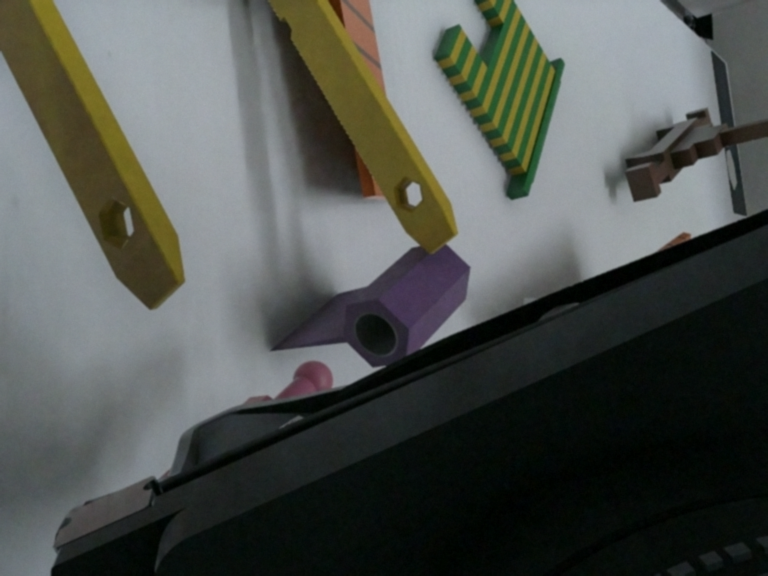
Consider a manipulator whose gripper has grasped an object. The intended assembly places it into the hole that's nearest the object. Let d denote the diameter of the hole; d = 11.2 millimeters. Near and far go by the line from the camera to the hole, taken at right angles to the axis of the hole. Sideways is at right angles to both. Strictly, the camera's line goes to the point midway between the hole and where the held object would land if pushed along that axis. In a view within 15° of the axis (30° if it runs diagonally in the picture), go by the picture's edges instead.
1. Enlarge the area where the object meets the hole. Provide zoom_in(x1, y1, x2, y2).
zoom_in(270, 260, 440, 430)
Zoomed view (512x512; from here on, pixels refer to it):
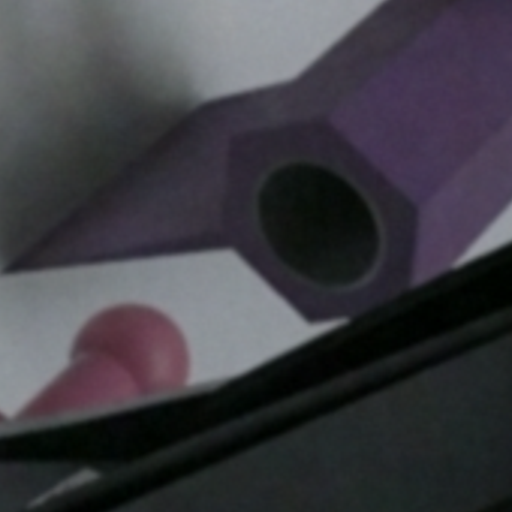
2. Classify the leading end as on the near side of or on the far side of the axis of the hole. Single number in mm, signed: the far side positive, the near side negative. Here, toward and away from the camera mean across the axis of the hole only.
0.2
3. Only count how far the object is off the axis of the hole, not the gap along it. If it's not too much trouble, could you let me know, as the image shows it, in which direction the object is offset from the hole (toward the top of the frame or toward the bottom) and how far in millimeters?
Toward the top of the frame, 2.4 mm
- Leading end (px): (161, 332)
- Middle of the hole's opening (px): (317, 225)
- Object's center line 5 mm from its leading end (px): (125, 367)
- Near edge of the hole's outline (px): (355, 188)
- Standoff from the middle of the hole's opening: 20.5 mm
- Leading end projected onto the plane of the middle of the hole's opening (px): (296, 205)
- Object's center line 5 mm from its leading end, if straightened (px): (125, 366)
